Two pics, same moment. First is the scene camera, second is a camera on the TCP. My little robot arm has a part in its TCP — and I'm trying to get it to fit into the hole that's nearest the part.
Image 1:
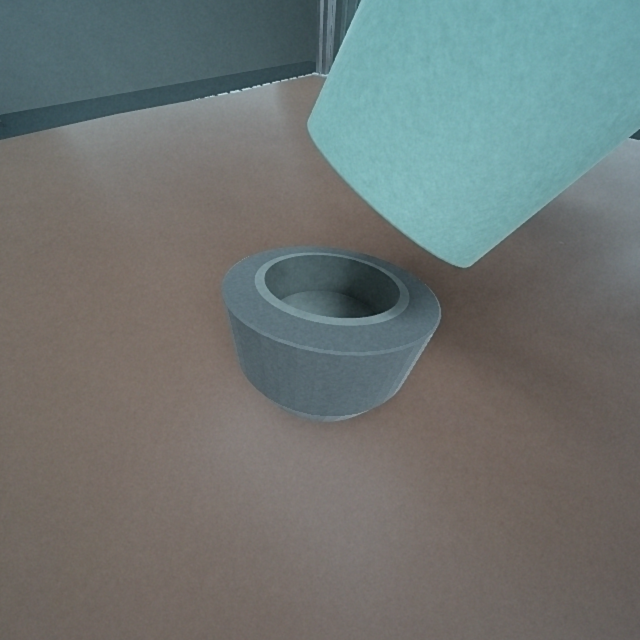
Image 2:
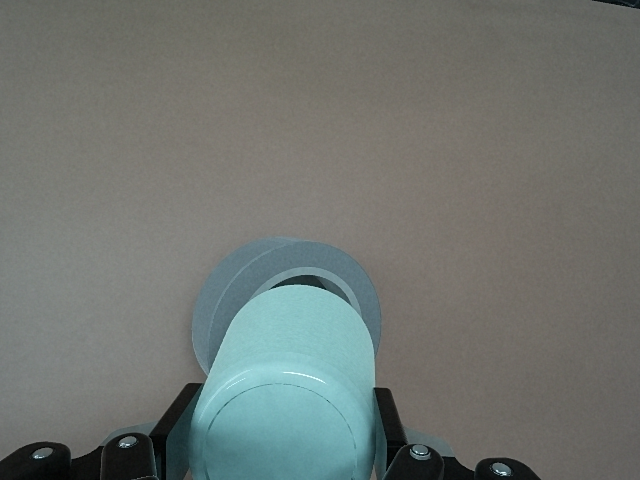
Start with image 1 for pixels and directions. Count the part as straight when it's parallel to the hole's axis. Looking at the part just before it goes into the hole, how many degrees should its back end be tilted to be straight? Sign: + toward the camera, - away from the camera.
-11°
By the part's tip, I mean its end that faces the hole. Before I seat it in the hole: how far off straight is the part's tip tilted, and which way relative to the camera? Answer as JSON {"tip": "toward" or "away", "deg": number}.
{"tip": "away", "deg": 11}
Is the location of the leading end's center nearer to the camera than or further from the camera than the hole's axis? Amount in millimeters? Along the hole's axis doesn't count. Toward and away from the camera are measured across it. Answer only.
12.1 mm nearer
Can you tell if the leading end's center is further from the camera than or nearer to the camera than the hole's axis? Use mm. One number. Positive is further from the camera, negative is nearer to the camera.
-12.1
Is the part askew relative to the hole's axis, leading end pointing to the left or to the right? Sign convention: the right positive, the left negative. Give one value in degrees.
-26
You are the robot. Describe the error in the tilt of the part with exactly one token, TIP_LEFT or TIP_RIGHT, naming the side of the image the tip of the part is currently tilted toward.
TIP_LEFT
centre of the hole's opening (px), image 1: (332, 278)
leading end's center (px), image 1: (397, 191)
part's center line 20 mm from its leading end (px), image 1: (449, 125)
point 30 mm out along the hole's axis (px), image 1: (341, 219)
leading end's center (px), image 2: (297, 359)
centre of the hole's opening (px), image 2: (303, 336)
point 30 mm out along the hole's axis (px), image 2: (326, 351)
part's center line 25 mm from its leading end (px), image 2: (293, 381)
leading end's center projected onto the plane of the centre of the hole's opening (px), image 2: (266, 335)
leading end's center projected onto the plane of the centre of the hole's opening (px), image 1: (367, 295)
